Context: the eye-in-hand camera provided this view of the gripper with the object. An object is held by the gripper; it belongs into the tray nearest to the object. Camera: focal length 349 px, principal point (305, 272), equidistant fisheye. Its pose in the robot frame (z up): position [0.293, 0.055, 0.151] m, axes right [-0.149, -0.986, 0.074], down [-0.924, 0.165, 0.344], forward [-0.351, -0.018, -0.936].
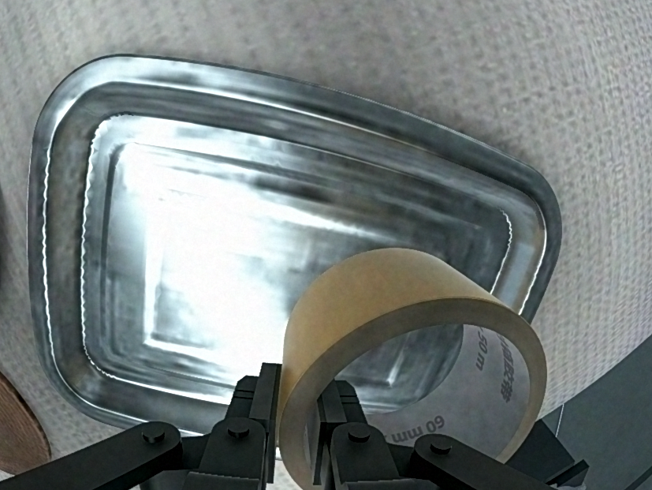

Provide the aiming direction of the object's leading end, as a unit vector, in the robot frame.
[-0.07, -0.04, -1.00]
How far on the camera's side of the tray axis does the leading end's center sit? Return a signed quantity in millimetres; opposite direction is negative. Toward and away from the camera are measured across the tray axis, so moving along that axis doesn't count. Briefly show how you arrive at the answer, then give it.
Leading end at (386, 348), tray at (289, 317)
Gap along the axis ≈ 6.9 mm
Pushed straight in, it lands at (382, 340)
Its miss has a component of 50.2 px farther from the camera
Scale that way ≈ 1.93 px/mm
Offset = 50.2 / 1.93 = 26.0 mm
So: -26.0
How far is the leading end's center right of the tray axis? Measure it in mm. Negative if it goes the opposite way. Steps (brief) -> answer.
Leading end at (386, 348), tray at (289, 317)
Gap along the axis ≈ 6.9 mm
Pushed straight in, it lands at (382, 340)
Its miss has a component of 81.6 px right
Scale that way ≈ 2.26 px/mm
Offset = 81.6 / 2.26 = 36.1 mm
So: +36.1
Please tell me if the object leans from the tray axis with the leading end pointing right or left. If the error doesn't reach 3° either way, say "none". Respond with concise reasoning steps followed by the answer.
Leading end at (386, 348)
50 mm back along its center line: (420, 420)
If it were straight, that would be at (425, 426)
The difference has a component of 4.1 px left
At about 3.01 px/mm, that's 4.1 / 3.01 = 1.4 mm
Its tail end leans asin(1.4 / 50) = 2° that way, so its leading end points right
So: none
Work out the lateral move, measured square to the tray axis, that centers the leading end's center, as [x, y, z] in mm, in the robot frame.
[20.1, 39.7, 0.0]
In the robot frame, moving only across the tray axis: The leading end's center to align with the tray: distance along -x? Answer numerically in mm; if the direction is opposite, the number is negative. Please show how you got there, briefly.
Move right ≈ -36.1 mm, along [0.16, -0.99, 0.00]
Move farther from the camera ≈ -26.1 mm, along [-0.99, -0.16, 0.00]
x: -36.1 × 0.16 + -26.1 × -0.99 = 20.1 mm
So: -20.1
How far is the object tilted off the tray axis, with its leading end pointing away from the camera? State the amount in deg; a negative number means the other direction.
+4
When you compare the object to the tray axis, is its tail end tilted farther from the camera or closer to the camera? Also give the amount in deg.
closer, 4°
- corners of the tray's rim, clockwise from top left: (62, 80), (559, 208), (441, 455), (60, 395)
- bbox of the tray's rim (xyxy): [60, 80, 559, 455]
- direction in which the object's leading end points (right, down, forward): [-0.03, -0.29, 0.96]
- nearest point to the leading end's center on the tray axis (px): (290, 325)
